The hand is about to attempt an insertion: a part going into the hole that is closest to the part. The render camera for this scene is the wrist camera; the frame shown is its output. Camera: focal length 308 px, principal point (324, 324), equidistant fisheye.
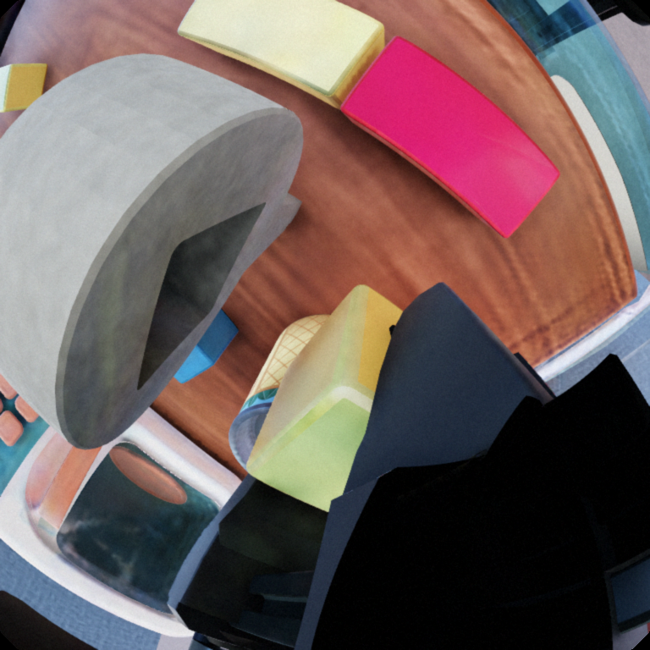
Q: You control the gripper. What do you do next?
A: Move the part 0.002 m up in the image and 0.008 m away from the camera. Then slide it straight in.

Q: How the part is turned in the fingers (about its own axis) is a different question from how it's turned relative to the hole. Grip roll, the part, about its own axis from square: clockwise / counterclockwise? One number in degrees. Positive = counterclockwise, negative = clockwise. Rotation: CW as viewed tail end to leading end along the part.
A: -1
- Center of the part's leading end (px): (301, 372)
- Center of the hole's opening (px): (199, 290)
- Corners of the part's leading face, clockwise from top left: (359, 276), (338, 382), (239, 473), (284, 368)
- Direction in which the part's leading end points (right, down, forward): [-0.82, -0.55, -0.17]
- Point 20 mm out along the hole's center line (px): (284, 346)

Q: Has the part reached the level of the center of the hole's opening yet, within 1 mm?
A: No
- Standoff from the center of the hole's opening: 0.024 m
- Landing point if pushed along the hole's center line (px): (183, 295)
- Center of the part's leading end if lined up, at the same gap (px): (302, 357)
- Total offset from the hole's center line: 0.008 m
